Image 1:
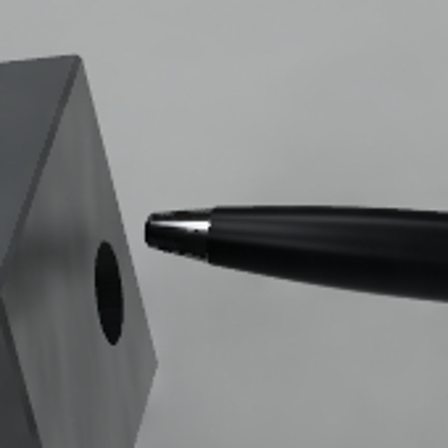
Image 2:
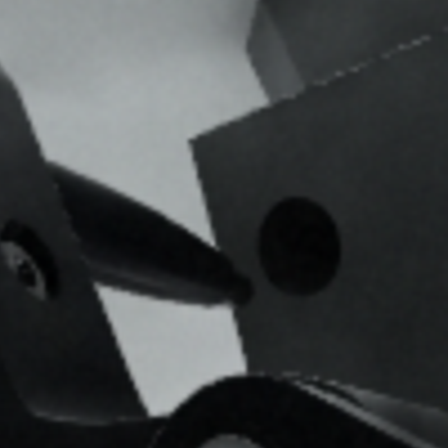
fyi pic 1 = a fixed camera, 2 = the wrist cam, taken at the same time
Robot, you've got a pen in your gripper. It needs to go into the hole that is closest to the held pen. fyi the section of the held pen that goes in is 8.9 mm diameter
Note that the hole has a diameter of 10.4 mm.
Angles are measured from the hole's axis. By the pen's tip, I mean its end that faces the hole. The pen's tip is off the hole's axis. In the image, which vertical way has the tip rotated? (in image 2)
Down

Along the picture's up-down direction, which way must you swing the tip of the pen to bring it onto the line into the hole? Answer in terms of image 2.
Upward

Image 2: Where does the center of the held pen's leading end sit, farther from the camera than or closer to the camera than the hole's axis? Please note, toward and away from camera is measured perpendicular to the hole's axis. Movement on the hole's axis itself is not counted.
Farther

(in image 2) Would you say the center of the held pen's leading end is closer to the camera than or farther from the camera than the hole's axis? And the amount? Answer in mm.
5.1 mm farther
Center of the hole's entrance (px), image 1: (109, 292)
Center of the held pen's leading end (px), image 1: (146, 229)
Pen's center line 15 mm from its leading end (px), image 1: (294, 243)
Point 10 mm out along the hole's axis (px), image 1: (207, 284)
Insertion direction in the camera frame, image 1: [-0.95, 0.08, 0.31]
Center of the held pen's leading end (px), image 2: (242, 291)
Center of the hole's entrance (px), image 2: (298, 246)
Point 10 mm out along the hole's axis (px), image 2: (249, 243)
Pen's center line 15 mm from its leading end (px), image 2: (168, 261)
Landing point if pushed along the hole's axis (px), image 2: (258, 291)
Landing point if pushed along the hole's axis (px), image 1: (113, 232)
